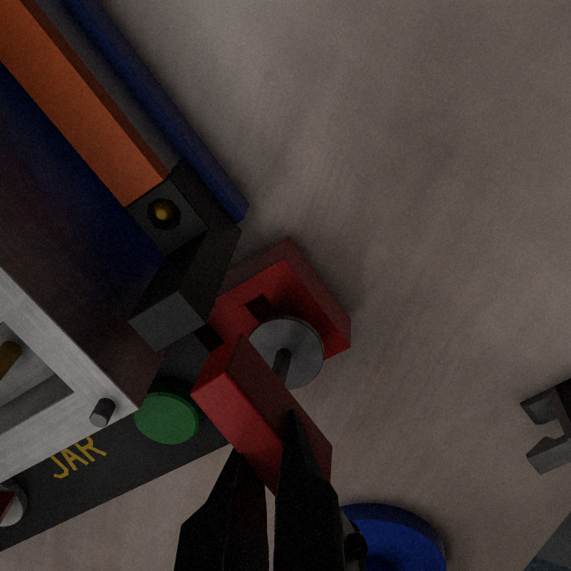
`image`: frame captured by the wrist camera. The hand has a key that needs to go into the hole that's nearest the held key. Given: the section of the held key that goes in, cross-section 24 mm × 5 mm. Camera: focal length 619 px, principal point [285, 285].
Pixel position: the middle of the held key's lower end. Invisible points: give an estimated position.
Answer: [288, 336]
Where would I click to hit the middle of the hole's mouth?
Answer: [276, 327]
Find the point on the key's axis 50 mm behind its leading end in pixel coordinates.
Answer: [270, 411]
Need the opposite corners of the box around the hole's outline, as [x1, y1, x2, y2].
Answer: [245, 294, 306, 358]
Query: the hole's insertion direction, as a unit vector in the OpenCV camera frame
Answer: [0.10, -0.49, 0.87]
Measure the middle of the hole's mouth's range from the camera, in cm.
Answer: 22.1 cm
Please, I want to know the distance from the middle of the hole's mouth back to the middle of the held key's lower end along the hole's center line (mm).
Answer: 3.7 mm
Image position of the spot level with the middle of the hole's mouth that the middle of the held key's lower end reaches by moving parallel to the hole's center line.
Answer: [289, 330]
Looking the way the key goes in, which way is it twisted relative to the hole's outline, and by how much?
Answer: Counterclockwise, 2.5°
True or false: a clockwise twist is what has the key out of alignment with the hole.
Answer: False
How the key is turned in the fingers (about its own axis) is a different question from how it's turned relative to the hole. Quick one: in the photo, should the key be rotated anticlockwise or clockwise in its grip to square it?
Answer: It should be rotated clockwise in its grip.
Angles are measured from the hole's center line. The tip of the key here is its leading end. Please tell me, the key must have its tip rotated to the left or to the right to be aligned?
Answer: To the left.
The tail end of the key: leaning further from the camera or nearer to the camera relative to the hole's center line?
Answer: nearer
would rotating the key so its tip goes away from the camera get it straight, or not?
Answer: no
